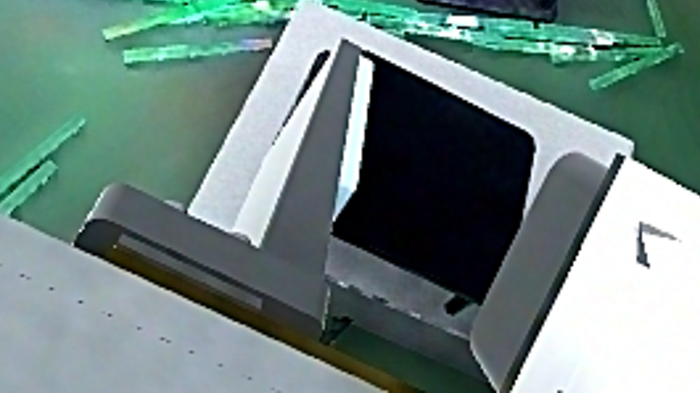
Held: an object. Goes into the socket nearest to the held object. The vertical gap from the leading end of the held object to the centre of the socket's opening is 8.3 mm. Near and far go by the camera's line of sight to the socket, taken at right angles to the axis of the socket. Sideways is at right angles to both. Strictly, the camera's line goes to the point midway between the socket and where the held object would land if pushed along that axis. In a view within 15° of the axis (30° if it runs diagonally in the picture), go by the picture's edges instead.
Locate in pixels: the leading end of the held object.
(390, 206)
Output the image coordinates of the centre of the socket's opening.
(384, 151)
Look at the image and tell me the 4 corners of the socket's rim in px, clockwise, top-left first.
(321, 46), (497, 124), (455, 271), (253, 183)
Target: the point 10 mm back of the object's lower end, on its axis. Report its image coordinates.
(410, 185)
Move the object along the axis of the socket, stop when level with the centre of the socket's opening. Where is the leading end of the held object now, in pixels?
(380, 222)
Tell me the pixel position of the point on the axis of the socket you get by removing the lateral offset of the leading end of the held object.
(393, 134)
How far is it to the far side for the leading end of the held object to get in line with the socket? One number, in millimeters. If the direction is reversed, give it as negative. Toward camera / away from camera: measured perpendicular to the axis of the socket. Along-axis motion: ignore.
15
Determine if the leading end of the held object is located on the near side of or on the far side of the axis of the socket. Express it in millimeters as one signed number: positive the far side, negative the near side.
-15
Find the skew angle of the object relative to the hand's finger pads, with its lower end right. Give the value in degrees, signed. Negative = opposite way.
3
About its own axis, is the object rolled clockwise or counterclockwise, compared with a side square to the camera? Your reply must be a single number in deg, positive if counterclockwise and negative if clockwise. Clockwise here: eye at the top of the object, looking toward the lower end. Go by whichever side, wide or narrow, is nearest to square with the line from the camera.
23
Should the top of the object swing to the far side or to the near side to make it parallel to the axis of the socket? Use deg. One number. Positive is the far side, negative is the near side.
-5
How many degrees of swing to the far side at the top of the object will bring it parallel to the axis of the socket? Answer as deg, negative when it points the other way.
-5
